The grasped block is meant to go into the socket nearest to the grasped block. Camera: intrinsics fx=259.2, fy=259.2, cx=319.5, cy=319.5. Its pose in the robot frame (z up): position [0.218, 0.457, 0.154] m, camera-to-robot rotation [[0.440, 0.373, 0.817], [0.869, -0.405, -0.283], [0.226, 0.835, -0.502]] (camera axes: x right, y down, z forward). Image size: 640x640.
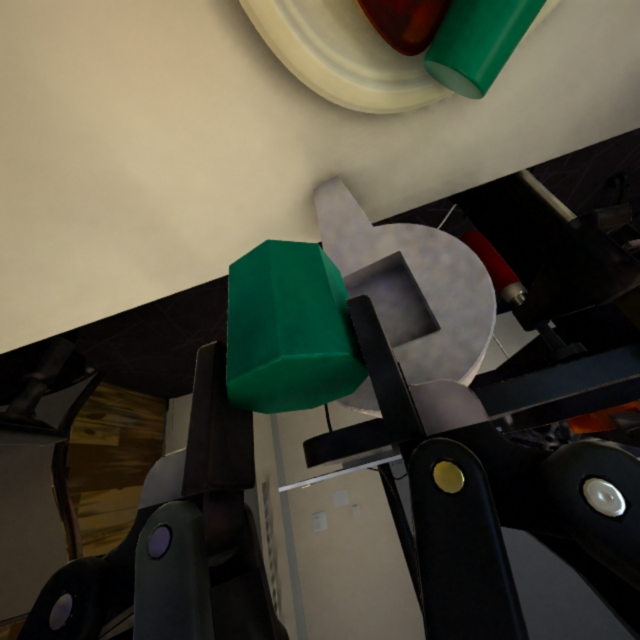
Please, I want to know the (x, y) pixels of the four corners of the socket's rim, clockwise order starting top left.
(323, 286), (399, 250), (441, 329), (346, 365)

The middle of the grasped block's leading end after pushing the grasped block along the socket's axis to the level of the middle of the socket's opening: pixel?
(338, 361)

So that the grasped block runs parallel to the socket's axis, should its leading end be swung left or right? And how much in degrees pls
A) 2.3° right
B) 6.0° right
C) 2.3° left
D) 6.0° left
D

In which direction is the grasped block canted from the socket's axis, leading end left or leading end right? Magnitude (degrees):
6.0° right

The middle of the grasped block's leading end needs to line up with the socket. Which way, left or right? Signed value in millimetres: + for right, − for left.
17.6

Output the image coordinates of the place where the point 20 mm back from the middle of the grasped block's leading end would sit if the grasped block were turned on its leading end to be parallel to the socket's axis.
(294, 330)

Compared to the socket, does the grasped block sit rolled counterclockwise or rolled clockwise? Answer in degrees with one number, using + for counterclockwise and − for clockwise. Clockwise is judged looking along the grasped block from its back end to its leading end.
0.1

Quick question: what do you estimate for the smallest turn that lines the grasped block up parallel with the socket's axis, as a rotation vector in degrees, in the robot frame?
[0, 5, -5]

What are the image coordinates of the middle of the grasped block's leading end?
(321, 348)

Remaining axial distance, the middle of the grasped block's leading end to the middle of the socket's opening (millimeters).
17.9 mm

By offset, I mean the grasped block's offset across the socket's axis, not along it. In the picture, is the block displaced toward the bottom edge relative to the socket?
Yes

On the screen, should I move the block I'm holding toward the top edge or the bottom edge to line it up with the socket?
top

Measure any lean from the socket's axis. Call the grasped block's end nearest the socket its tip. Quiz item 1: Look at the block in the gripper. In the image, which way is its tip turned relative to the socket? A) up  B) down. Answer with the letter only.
B

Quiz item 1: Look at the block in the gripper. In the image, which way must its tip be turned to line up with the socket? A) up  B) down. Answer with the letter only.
A

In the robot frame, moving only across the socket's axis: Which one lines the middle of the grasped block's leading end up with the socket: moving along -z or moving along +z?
-z

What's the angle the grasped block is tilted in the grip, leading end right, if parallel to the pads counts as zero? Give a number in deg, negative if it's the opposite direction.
15.6

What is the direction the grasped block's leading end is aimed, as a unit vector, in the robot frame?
[0.99, 0.06, 0.08]

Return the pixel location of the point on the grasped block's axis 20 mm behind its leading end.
(289, 327)

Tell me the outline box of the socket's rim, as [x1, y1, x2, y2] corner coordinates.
[323, 250, 441, 365]

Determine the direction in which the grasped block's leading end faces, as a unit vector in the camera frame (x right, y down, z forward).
[0.51, 0.42, 0.75]

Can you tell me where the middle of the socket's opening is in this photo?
(374, 305)
